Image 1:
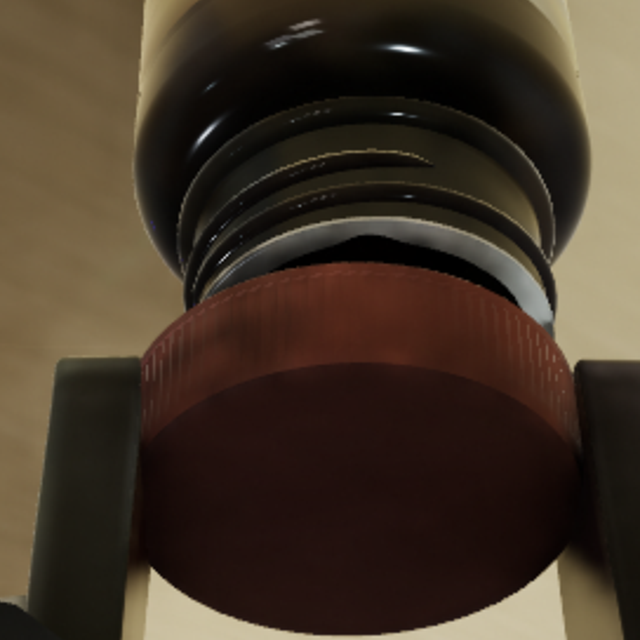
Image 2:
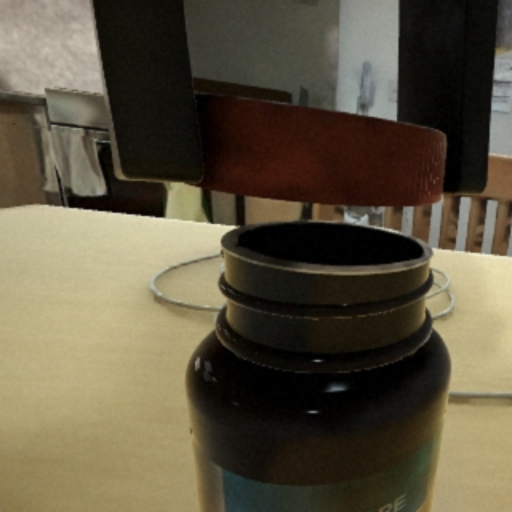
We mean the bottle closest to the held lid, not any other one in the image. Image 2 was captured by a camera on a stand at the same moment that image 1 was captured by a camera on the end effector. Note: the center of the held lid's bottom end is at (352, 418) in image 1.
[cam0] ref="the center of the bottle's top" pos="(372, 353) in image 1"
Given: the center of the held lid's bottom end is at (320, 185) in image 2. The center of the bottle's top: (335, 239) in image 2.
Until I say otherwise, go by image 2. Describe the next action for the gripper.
Move the held lid 2.6 mm right. Then slide it straight on.
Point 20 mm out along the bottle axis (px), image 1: (380, 523)
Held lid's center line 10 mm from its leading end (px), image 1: (354, 506)
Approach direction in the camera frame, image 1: [-0.04, -0.77, 0.64]
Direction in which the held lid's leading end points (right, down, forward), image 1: [-0.03, -0.77, 0.64]
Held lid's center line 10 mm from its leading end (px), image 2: (321, 121)
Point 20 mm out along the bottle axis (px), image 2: (338, 118)
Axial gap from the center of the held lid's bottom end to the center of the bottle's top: 9.2 mm
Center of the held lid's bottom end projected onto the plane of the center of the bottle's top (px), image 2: (319, 238)
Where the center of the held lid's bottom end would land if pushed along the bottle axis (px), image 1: (349, 343)
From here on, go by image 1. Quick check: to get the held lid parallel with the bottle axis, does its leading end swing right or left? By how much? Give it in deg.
0.4° left
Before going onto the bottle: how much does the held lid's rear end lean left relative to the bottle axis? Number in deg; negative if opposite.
0.4
